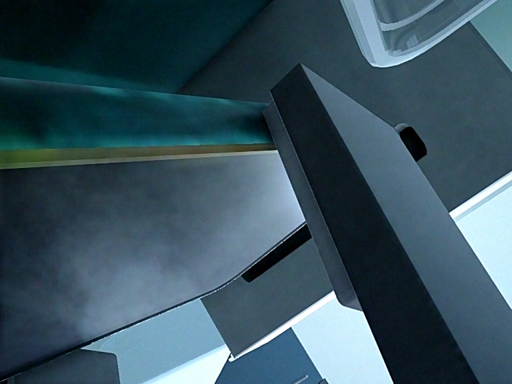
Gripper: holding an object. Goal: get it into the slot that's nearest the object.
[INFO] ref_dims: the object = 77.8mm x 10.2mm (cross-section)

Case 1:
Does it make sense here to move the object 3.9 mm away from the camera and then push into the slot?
Not yet. Swing the object's tail end 5° up in the image and 3° toward the camera, pivoting on its leading end. Then make that move, and push it straight in.
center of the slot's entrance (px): (321, 207)
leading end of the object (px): (300, 208)
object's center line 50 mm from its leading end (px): (208, 232)
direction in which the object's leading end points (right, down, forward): [0.48, -0.08, 0.87]
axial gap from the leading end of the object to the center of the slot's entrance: 28.0 mm
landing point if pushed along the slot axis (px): (331, 206)
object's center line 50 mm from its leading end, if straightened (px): (215, 213)
